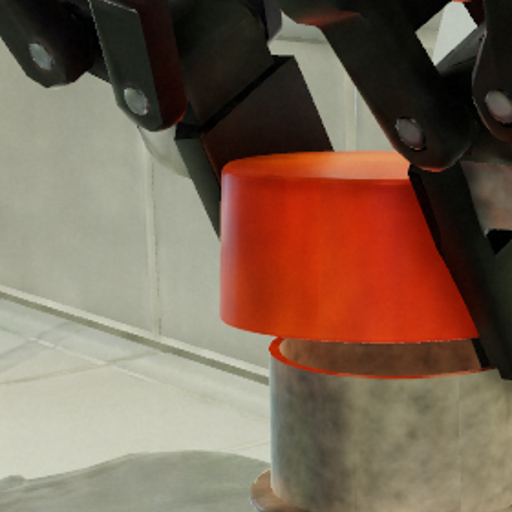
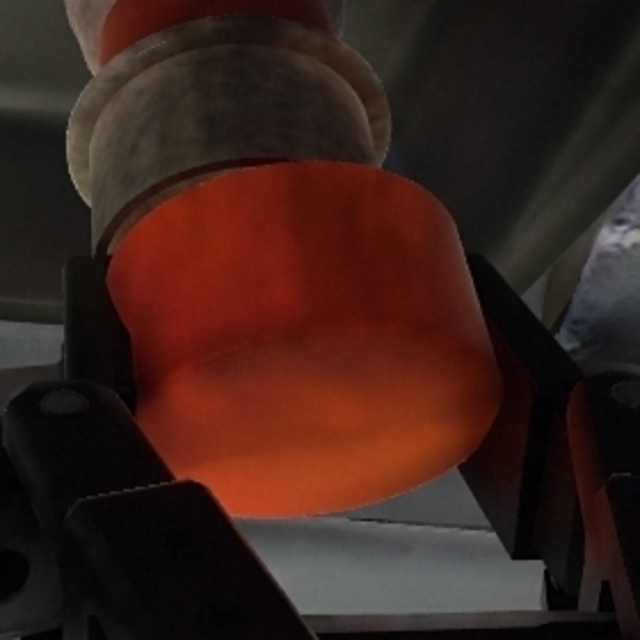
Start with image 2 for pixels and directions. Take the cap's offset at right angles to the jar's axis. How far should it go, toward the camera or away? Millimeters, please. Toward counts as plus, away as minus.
-2 mm

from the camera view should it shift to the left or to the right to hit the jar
to the left

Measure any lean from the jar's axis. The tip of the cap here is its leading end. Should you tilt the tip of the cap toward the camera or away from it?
away

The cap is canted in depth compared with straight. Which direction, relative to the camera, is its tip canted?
Toward the camera

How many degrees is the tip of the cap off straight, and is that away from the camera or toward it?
6°, toward the camera
